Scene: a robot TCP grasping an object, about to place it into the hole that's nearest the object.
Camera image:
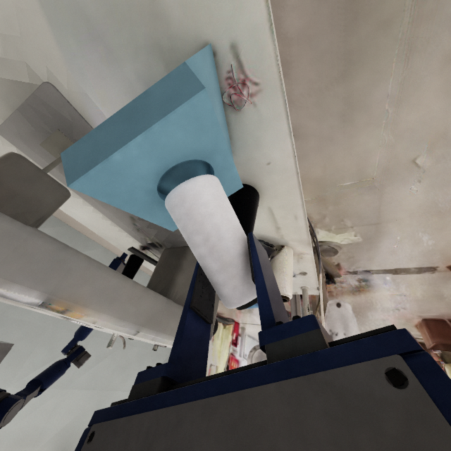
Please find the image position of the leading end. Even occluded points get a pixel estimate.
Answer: [191, 190]
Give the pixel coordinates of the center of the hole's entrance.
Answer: [187, 183]
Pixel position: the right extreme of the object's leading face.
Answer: [215, 177]
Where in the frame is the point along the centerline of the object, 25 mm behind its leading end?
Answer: [203, 213]
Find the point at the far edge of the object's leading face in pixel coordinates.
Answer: [195, 198]
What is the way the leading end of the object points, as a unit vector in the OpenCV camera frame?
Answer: [-0.48, -0.87, 0.13]
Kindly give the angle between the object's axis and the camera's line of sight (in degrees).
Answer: 68
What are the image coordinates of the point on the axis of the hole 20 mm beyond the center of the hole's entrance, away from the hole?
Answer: [195, 199]
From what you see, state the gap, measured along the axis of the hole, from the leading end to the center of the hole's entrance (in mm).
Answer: 8
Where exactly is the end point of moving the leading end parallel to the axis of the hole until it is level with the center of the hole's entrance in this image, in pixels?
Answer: [187, 184]
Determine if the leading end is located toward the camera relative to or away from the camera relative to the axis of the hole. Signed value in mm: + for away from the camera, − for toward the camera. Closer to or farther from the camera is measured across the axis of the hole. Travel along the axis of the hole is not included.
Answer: 0
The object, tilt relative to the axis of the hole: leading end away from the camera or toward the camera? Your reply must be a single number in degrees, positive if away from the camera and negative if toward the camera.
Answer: -13
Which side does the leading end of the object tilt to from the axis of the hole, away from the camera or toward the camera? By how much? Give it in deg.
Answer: 13° toward
